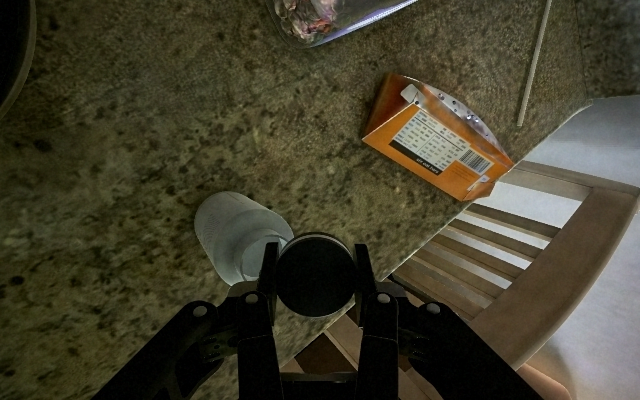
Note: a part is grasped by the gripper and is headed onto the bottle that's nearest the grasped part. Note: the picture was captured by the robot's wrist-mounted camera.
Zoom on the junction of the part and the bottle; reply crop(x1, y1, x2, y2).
crop(180, 140, 380, 340)
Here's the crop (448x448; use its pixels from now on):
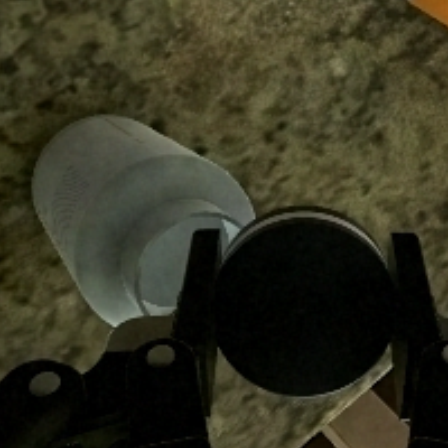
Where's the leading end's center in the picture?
(303, 287)
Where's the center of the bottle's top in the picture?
(199, 275)
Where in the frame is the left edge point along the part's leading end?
(216, 288)
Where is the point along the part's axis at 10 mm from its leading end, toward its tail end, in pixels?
(303, 305)
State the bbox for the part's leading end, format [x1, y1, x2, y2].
[216, 204, 389, 367]
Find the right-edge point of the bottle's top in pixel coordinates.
(259, 264)
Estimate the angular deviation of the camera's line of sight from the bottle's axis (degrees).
28°
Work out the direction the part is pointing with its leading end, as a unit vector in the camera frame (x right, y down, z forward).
[-0.02, -0.19, 0.98]
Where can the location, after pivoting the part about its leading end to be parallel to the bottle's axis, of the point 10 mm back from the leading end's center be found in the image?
(324, 303)
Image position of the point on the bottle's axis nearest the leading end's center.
(230, 305)
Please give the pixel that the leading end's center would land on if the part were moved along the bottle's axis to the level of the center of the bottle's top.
(266, 260)
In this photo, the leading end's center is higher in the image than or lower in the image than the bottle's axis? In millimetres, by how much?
Higher, 0.6 mm
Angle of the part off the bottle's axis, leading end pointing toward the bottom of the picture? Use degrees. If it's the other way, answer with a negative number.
0
